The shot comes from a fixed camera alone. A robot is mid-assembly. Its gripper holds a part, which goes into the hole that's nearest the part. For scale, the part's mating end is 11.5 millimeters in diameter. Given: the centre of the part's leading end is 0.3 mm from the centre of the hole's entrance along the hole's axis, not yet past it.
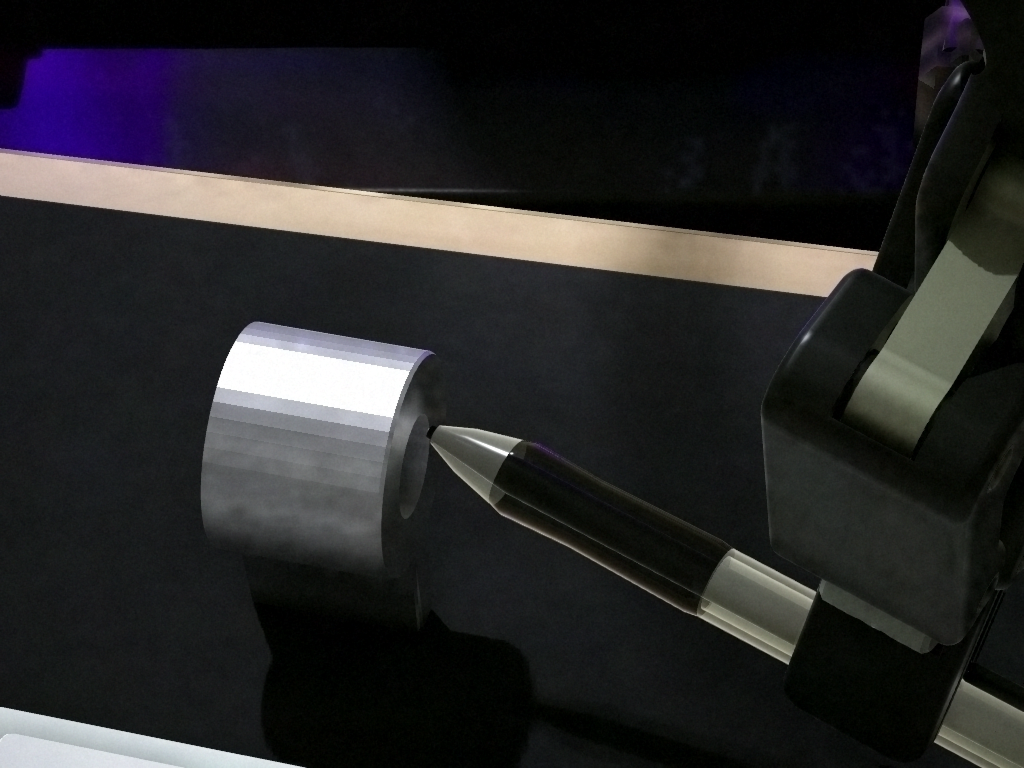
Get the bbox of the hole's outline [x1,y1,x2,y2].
[399, 413, 429, 518]
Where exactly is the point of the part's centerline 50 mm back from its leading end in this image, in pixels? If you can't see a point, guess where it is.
(731, 590)
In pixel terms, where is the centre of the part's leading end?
(426, 430)
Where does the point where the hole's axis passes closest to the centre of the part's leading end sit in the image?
(416, 466)
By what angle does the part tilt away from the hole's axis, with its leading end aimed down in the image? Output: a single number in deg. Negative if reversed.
-17
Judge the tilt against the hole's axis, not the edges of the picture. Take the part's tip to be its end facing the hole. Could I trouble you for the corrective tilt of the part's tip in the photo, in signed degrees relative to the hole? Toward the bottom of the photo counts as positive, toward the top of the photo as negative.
+17°
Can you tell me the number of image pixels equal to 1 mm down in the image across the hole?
7.0
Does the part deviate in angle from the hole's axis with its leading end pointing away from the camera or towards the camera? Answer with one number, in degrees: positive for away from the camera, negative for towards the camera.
+4
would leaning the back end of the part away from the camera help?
yes
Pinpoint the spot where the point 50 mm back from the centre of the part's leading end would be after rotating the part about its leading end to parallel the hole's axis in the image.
(768, 490)
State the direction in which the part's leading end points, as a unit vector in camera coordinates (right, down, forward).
[-0.86, -0.44, 0.26]
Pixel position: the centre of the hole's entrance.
(414, 466)
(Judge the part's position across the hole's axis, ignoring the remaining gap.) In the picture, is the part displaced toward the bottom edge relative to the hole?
No
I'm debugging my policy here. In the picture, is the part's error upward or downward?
Upward
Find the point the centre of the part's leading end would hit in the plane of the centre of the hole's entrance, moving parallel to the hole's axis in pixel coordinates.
(425, 430)
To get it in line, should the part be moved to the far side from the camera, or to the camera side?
To the camera side, 2.5 mm.
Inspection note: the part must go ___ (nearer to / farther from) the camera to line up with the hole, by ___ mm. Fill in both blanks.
Nearer to, 2.5 mm
